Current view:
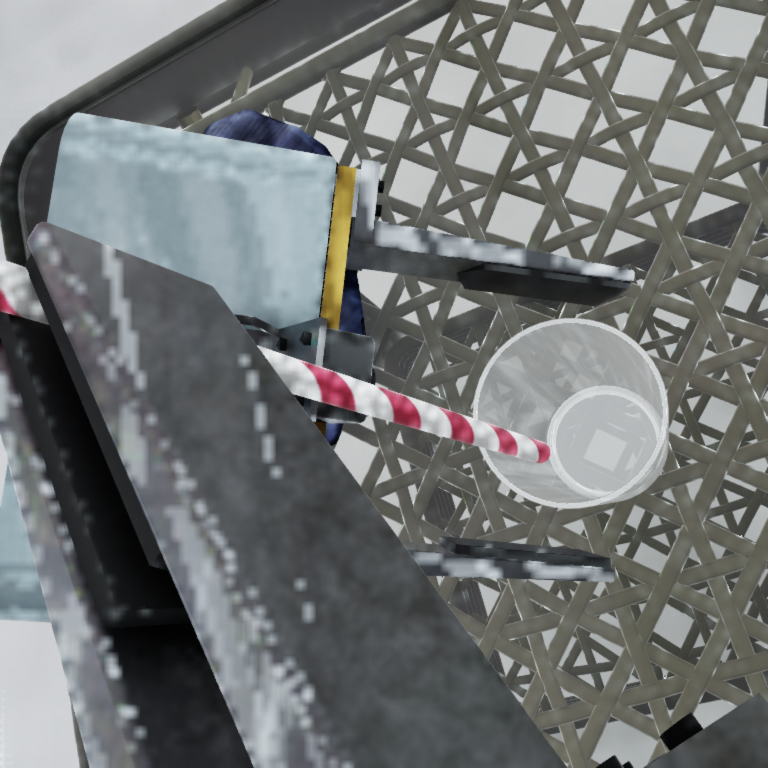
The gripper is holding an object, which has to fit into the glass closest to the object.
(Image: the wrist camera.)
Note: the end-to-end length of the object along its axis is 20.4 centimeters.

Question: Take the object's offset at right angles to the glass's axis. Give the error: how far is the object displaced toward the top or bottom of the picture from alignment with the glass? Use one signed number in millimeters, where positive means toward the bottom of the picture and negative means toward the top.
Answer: +12.3 mm
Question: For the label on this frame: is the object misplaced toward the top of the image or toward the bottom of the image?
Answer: Bottom
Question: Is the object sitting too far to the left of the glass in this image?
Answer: Yes
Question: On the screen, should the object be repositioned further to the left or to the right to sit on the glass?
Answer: It should be repositioned further to the right.
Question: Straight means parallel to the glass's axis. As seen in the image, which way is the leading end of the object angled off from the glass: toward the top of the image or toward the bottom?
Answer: bottom
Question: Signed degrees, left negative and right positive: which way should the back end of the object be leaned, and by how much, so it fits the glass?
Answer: +15°
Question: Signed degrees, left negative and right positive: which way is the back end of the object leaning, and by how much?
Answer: -15°
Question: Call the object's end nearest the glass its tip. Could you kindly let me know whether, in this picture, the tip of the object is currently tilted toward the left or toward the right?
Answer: The tip is tilted toward the right.
